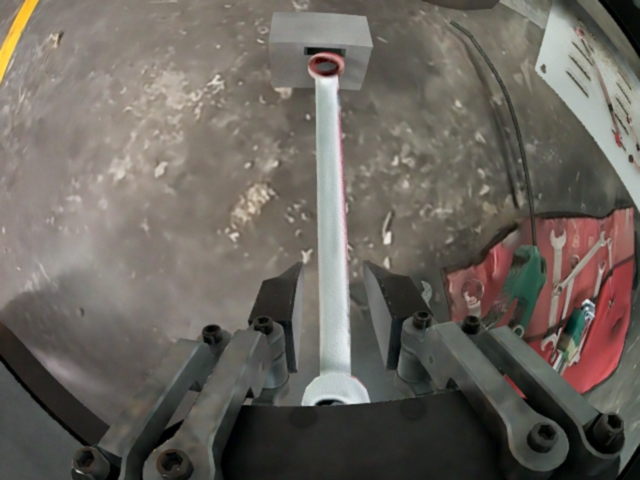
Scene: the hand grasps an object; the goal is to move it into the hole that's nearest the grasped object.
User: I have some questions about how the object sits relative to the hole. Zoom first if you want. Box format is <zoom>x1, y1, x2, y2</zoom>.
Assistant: <zoom>240, 10, 390, 160</zoom>
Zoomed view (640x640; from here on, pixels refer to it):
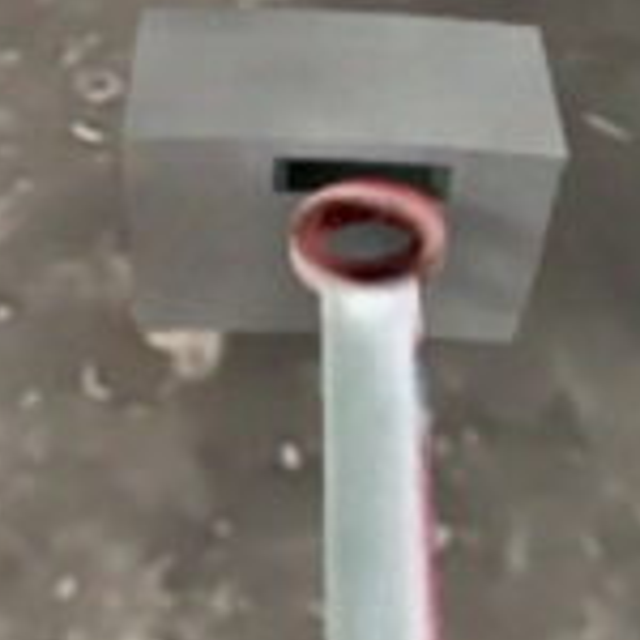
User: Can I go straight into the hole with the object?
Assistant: Not yet. Turn the object 7° clockwise, as seen from its tail end. Then push it straight in.
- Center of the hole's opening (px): (362, 178)
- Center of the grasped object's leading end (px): (365, 193)
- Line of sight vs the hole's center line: 39°
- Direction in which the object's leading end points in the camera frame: [-0.02, -0.97, 0.25]
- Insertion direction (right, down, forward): [-0.02, -0.97, 0.25]
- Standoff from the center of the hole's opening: 3.7 mm
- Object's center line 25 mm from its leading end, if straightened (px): (370, 297)
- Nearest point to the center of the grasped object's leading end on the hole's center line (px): (363, 192)
